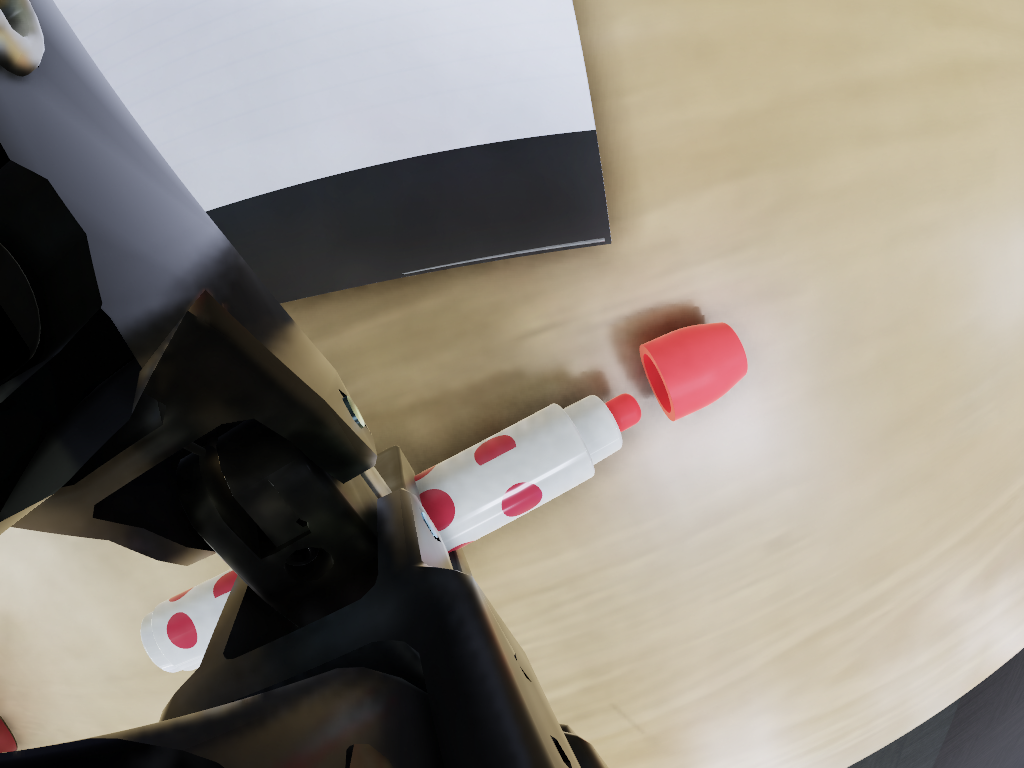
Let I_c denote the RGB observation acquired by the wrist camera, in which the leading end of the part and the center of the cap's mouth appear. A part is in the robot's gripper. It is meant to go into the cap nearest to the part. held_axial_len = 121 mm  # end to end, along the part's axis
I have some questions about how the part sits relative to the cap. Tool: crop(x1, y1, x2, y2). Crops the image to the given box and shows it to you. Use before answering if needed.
crop(430, 230, 780, 580)
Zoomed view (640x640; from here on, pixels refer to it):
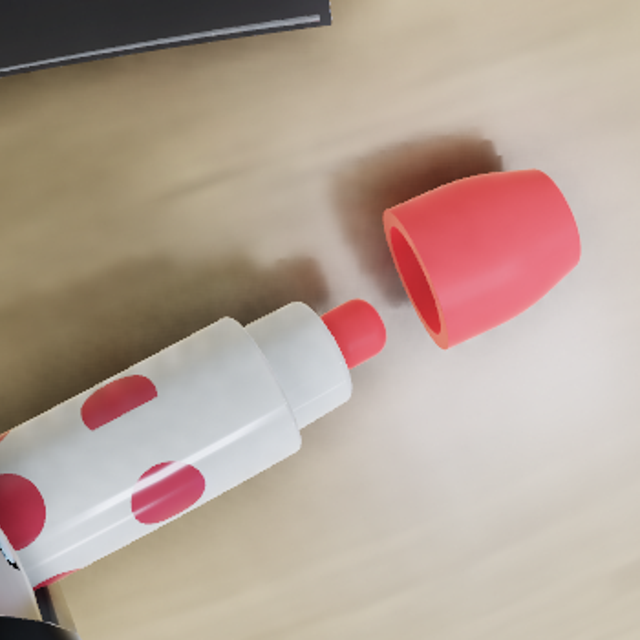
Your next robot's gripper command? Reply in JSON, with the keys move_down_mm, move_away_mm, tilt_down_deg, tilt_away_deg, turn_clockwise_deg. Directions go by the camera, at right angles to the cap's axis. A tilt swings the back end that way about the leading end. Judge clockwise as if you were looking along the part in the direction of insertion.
{"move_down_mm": -2.3, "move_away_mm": -0.4, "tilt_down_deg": -5, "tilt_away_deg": 11, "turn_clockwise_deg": 0}
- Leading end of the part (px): x=376, y=319
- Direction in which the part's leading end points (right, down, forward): [0.88, -0.46, 0.13]
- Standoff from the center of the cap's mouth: 5.9 mm
